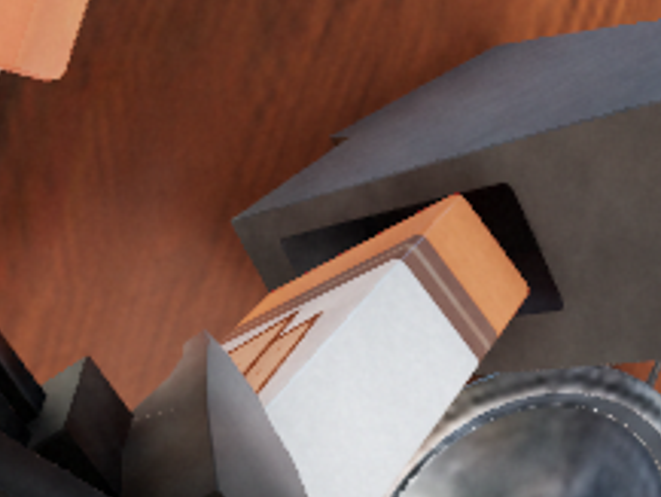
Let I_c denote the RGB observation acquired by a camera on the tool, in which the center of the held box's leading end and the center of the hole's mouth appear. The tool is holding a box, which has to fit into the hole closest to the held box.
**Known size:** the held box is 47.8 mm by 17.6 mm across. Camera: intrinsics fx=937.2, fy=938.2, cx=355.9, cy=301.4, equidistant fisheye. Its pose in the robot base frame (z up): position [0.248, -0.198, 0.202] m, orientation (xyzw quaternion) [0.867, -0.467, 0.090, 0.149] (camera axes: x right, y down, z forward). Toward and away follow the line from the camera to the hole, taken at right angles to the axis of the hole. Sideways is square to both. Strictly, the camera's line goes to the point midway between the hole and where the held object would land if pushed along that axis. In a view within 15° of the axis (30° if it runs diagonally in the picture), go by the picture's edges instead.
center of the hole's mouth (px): (408, 270)
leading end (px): (390, 289)
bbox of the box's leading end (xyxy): [271, 186, 535, 367]
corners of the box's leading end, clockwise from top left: (271, 290), (462, 186), (535, 287), (334, 367)
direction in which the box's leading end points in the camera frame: [0.52, -0.57, 0.64]
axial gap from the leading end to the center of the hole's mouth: 4.8 mm
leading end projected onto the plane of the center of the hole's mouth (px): (407, 273)
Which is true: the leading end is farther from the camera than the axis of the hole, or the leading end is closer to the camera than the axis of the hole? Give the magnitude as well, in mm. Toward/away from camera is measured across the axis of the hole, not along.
0.7 mm farther
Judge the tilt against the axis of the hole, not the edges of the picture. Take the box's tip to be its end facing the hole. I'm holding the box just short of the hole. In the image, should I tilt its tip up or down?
Down
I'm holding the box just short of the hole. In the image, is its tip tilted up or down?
Up
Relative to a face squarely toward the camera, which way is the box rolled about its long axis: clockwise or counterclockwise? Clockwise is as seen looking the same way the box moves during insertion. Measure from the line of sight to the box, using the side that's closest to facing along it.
clockwise
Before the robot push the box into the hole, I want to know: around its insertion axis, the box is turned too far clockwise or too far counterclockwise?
Too far counterclockwise
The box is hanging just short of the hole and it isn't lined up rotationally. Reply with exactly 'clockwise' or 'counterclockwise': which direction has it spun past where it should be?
counterclockwise
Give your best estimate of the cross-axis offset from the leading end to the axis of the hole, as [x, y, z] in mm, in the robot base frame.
[0.4, 0.2, 0.5]
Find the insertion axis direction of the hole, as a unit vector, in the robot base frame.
[0.77, -0.40, -0.50]
